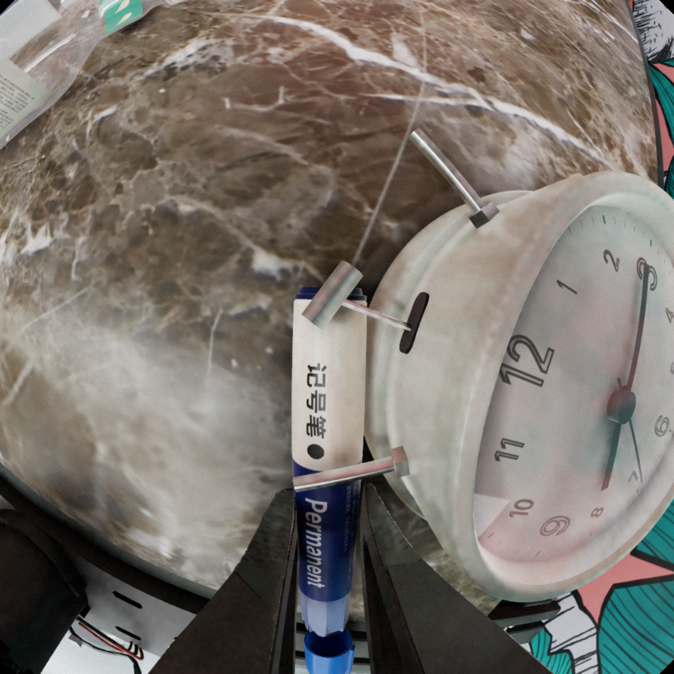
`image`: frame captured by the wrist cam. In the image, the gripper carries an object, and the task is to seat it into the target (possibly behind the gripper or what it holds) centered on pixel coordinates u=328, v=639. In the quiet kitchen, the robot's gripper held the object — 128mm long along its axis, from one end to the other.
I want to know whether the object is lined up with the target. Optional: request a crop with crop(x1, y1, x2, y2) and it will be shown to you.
crop(250, 464, 460, 674)
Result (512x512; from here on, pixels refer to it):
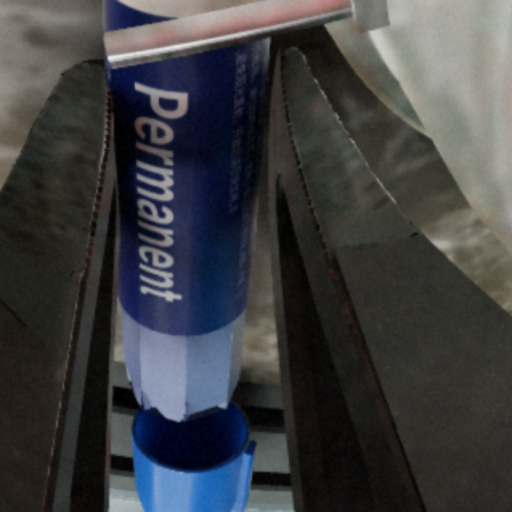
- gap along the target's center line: 14.2 mm
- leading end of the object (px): (183, 380)
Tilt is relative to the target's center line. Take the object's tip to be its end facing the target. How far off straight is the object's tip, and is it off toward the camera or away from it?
3.3°, away from the camera
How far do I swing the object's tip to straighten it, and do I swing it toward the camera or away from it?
3.3°, toward the camera
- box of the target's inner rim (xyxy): [136, 390, 245, 468]
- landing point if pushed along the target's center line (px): (182, 421)
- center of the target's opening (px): (190, 428)
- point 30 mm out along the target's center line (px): (195, 334)
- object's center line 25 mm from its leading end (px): (184, 298)
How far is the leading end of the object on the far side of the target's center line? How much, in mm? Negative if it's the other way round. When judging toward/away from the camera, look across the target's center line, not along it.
1.6
